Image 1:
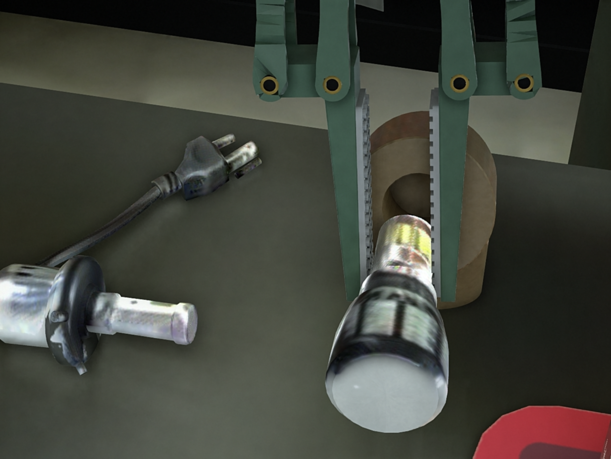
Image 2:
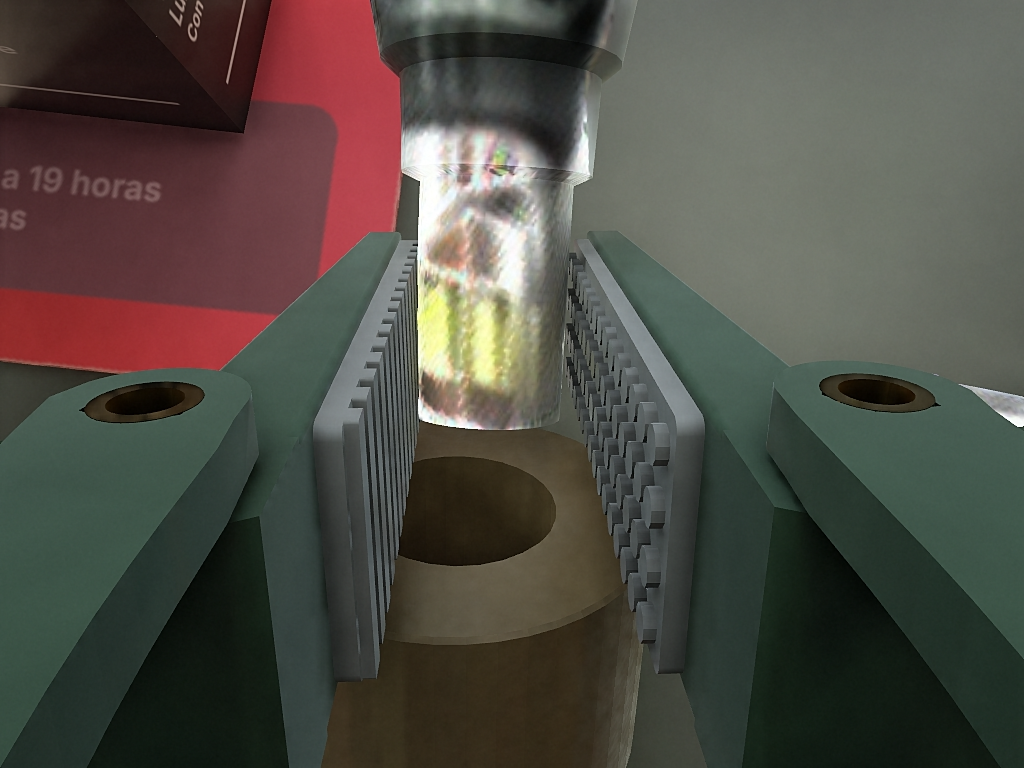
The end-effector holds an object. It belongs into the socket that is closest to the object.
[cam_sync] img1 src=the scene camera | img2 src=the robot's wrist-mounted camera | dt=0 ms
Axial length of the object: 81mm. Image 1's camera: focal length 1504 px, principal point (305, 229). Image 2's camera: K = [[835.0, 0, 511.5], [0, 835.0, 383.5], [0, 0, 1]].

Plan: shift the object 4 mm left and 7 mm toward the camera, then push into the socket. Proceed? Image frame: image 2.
No. Tilt the object's back end 17° toward the camera, pivoting on its leading end. Then make that move, and guide it straight in.
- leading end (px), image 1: (407, 239)
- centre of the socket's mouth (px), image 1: (419, 209)
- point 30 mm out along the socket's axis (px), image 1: (414, 237)
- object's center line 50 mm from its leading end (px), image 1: (393, 330)
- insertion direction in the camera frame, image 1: [0.13, -0.32, 0.94]
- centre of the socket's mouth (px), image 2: (457, 505)
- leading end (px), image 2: (486, 416)
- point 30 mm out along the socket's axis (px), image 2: (457, 292)
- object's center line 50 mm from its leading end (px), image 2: (500, 39)
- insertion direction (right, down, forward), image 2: [-0.03, 0.91, 0.41]
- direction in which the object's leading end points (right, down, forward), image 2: [-0.04, 0.99, 0.13]
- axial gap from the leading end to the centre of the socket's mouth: 10 mm
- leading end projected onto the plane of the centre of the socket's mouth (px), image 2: (485, 477)
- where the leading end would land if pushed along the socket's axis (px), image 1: (409, 230)

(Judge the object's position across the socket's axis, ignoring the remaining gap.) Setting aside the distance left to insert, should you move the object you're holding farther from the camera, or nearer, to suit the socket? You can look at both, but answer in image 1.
Nearer

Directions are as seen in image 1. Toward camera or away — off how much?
8 mm away from the camera.
